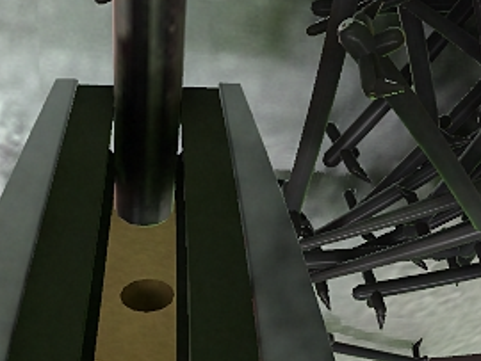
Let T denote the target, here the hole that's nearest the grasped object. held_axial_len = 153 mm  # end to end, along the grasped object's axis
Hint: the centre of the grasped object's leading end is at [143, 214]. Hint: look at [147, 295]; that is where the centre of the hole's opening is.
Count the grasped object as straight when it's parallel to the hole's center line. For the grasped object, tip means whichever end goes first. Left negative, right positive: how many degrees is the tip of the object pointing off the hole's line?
-4°

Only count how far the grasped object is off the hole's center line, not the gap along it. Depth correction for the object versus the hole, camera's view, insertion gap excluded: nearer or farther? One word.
farther

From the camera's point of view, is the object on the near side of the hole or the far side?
The near side.
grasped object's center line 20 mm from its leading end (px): [146, 140]
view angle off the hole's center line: 37°
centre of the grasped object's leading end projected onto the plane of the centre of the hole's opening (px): [147, 306]
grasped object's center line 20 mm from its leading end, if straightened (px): [139, 141]
